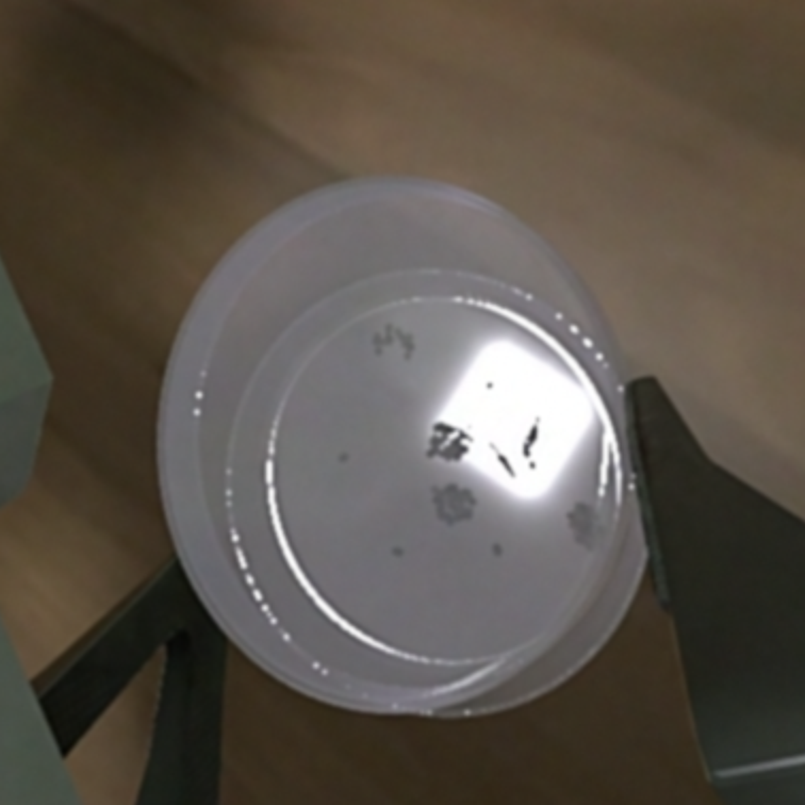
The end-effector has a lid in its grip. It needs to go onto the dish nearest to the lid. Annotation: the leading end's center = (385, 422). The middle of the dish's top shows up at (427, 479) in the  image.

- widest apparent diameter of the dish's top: 455 px
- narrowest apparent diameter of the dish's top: 424 px
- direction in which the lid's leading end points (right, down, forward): [0.47, 0.23, 0.85]
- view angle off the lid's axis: 26°

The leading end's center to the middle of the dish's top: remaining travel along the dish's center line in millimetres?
Hard to tell when looking along the axis: probably 4 to 22 mm. A side view would settle it.
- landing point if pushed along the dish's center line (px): (399, 420)
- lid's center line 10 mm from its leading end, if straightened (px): (376, 424)

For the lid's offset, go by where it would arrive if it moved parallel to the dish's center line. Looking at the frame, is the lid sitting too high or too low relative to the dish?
Too high

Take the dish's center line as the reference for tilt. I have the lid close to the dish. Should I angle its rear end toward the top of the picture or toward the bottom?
Bottom

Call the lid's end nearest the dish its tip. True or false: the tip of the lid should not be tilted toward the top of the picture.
False

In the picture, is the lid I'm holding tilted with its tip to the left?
No

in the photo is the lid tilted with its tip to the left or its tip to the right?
right
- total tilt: 16°
